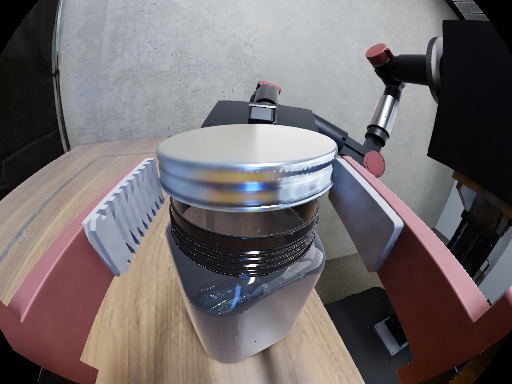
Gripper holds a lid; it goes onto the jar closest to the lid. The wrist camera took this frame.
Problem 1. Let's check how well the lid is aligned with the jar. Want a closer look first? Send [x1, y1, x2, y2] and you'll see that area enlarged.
[100, 100, 350, 350]
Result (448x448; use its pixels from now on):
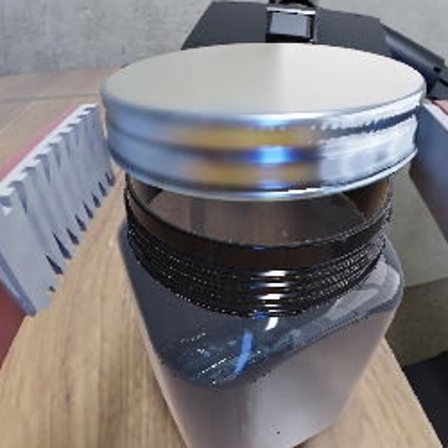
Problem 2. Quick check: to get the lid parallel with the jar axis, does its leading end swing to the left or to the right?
left
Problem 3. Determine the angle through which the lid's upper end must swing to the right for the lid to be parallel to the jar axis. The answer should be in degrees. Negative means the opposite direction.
5
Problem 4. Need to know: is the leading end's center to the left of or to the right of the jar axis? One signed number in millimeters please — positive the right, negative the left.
0
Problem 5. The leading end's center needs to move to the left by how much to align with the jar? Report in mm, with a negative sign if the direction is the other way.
0
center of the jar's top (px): (260, 159)
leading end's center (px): (264, 120)
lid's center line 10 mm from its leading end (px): (263, 85)
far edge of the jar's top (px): (263, 114)
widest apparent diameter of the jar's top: 269 px
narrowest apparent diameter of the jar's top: 133 px
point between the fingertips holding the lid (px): (259, 140)
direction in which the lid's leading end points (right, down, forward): [0.00, 0.89, 0.46]
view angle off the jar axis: 63 deg
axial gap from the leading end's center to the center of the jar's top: 12 mm
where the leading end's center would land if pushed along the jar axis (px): (261, 160)
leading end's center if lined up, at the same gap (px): (263, 120)
